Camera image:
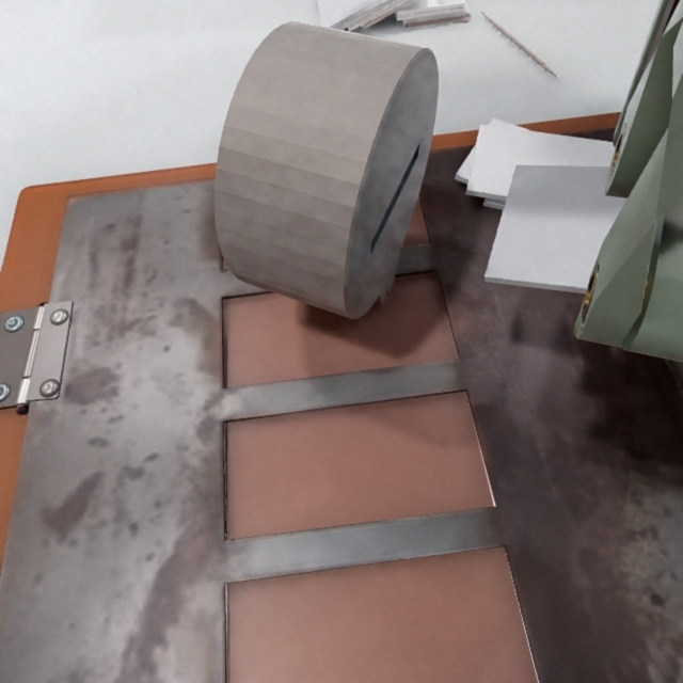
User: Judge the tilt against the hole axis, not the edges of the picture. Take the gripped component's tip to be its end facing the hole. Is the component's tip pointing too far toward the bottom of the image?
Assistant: Yes
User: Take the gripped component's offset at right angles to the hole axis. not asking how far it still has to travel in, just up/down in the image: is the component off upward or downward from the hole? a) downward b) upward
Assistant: b
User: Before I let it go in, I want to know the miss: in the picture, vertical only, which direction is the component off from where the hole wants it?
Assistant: Up
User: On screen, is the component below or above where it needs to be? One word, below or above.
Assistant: above
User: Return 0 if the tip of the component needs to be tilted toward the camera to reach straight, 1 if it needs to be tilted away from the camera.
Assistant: 0
